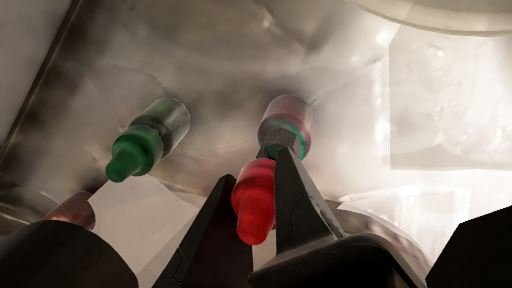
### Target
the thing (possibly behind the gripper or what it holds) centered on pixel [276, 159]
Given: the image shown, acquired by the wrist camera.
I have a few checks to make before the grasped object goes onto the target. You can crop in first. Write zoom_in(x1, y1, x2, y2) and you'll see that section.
zoom_in(200, 90, 360, 250)
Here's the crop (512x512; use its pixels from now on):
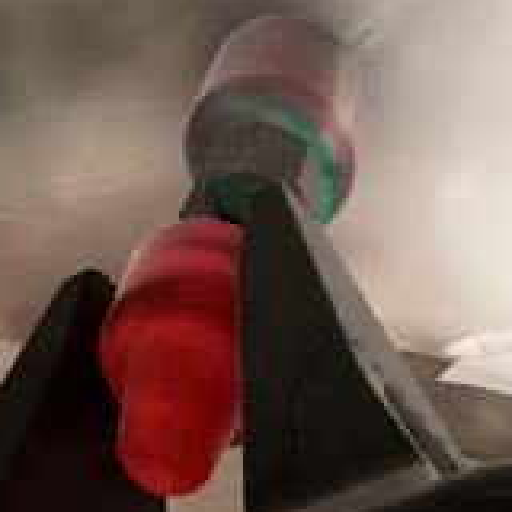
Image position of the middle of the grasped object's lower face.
[216, 299]
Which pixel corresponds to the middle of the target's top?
[246, 221]
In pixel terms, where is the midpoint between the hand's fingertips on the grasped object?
[191, 260]
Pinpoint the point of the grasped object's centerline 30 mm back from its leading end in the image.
[159, 444]
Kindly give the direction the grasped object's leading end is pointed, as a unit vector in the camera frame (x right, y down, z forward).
[0.21, -0.39, 0.90]
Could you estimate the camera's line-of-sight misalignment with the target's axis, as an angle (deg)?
26.5°
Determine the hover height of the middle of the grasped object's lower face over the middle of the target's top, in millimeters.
17.3 mm
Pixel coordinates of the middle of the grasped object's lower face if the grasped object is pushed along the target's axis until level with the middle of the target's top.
[241, 234]
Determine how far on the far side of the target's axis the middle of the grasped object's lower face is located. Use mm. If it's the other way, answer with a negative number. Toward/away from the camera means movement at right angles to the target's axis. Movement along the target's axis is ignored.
2.0
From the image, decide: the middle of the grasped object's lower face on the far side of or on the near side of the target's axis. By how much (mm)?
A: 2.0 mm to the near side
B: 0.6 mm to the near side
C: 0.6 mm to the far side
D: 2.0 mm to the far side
D
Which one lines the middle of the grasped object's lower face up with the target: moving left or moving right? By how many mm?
0.0 mm
